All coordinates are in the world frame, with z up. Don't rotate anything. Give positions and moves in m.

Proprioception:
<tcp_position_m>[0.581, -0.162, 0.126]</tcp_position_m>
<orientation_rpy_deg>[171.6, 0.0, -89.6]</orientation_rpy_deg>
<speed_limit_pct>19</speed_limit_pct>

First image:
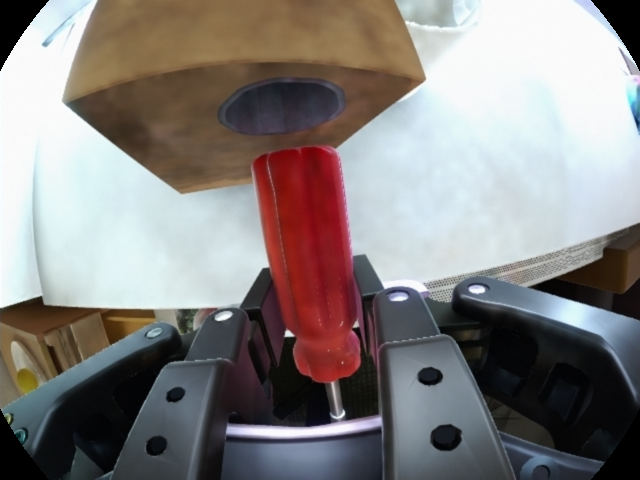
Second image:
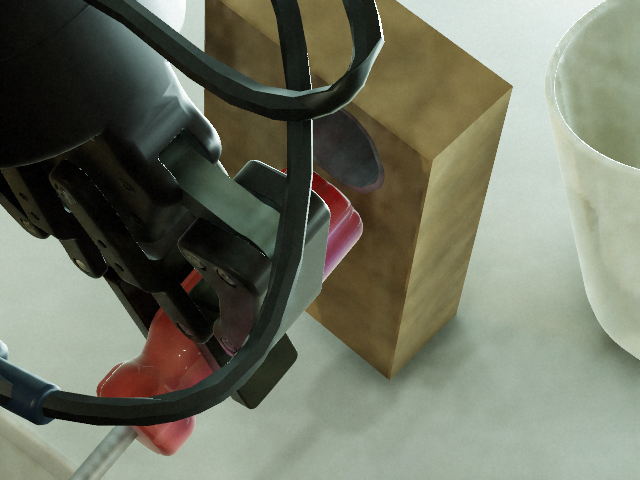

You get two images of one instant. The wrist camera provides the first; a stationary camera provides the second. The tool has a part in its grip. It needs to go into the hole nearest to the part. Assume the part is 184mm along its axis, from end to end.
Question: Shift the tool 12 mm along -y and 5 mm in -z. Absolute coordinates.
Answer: [0.581, -0.174, 0.121]
